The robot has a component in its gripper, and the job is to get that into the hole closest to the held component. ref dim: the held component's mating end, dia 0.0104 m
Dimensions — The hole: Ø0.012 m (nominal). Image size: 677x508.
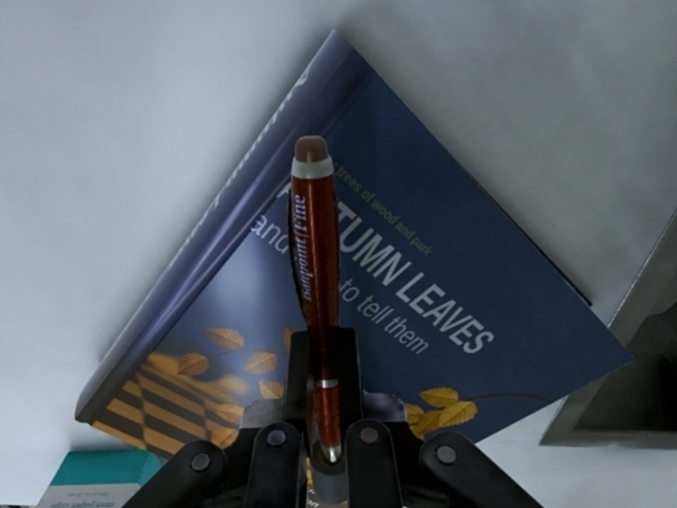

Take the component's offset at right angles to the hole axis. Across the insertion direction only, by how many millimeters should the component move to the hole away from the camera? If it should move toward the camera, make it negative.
+4 mm
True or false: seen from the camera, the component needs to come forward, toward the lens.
False
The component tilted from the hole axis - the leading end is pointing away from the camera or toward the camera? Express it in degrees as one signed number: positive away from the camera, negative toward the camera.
0.3
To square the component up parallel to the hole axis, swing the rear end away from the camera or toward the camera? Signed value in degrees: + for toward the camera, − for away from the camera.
-0.3
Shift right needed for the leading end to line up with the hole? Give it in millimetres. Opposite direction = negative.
0
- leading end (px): [332, 458]
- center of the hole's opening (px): [332, 454]
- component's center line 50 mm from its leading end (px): [326, 381]
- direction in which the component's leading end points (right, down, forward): [0.06, 0.79, 0.61]
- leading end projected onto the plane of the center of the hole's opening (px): [332, 462]
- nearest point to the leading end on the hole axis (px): [331, 450]
